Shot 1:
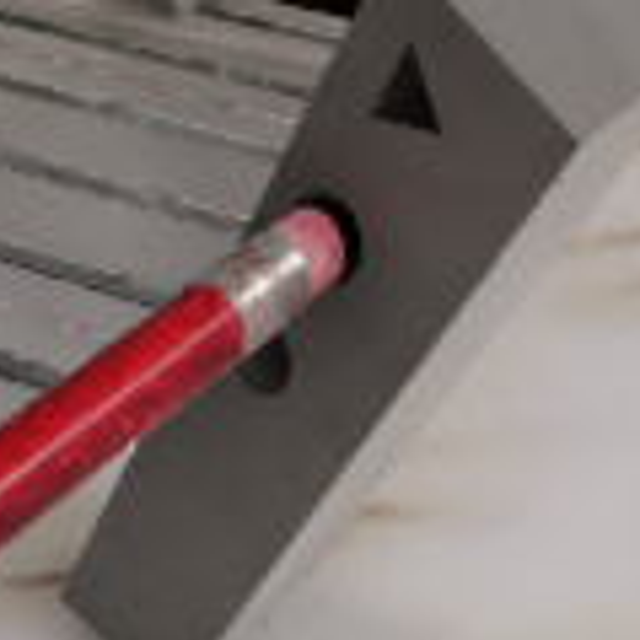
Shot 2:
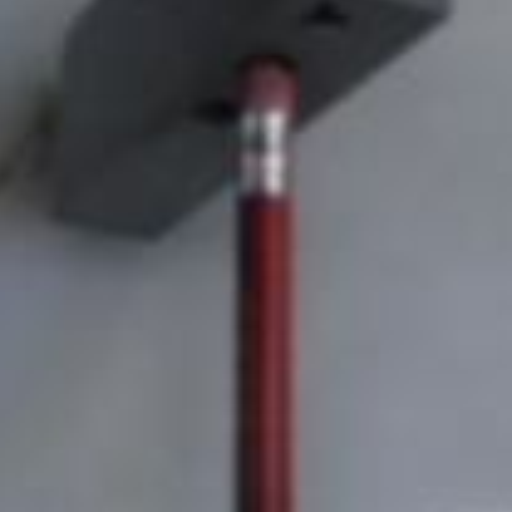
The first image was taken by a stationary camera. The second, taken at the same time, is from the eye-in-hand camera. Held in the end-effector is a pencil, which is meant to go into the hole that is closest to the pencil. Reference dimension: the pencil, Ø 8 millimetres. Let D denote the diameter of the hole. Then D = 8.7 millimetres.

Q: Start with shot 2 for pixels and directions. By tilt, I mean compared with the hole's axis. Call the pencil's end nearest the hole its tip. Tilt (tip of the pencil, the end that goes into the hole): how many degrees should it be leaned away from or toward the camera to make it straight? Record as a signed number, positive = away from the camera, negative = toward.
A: 2°
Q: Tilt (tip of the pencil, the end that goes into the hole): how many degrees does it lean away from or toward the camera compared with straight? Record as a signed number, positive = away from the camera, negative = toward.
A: -2°
